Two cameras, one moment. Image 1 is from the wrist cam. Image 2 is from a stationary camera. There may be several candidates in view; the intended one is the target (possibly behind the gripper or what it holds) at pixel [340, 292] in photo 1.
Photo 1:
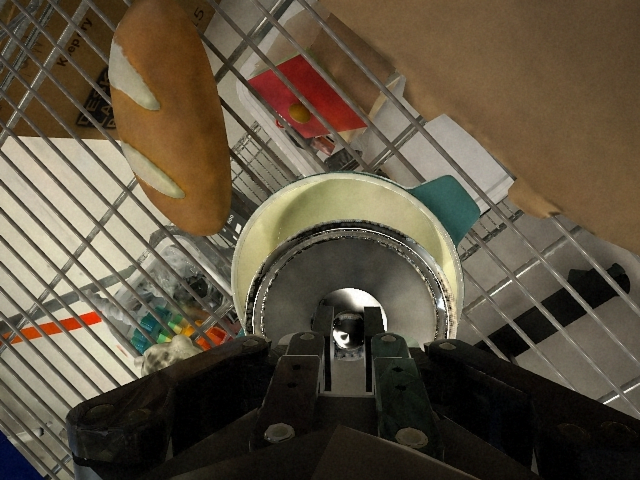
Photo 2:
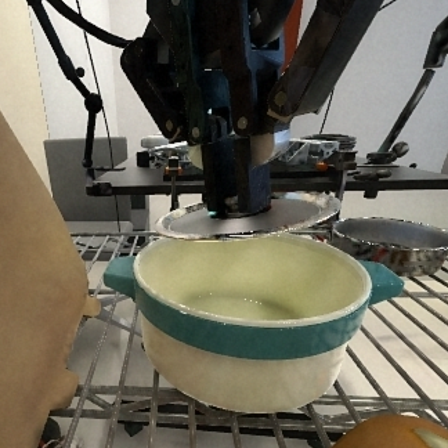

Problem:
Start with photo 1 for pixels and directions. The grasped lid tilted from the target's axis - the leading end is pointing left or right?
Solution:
left
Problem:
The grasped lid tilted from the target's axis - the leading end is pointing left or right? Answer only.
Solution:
left
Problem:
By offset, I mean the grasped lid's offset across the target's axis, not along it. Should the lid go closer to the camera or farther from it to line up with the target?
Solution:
Closer
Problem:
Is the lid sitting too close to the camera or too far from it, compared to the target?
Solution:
Too far
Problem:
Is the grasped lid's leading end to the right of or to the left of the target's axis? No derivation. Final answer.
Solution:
right
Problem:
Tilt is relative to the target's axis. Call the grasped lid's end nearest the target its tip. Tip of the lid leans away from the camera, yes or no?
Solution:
Yes
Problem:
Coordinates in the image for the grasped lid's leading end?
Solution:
[348, 321]
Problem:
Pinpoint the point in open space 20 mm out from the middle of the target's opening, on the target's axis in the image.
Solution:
[333, 306]
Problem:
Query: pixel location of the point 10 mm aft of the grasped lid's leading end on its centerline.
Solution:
[348, 330]
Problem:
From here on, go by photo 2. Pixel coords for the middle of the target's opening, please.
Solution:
[240, 260]
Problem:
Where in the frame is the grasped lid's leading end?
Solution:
[239, 217]
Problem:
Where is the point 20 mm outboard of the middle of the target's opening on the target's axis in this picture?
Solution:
[244, 227]
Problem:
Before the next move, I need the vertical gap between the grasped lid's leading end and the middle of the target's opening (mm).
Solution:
22.4
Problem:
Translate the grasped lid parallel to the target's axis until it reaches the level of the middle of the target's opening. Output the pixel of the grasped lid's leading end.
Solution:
[235, 253]
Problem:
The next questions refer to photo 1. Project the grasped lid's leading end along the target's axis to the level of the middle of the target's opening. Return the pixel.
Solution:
[354, 304]
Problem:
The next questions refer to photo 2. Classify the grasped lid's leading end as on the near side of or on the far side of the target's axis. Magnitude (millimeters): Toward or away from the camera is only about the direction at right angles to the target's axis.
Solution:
9.2 mm to the far side
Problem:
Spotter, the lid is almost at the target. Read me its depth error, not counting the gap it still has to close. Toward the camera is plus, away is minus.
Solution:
-9.2 mm
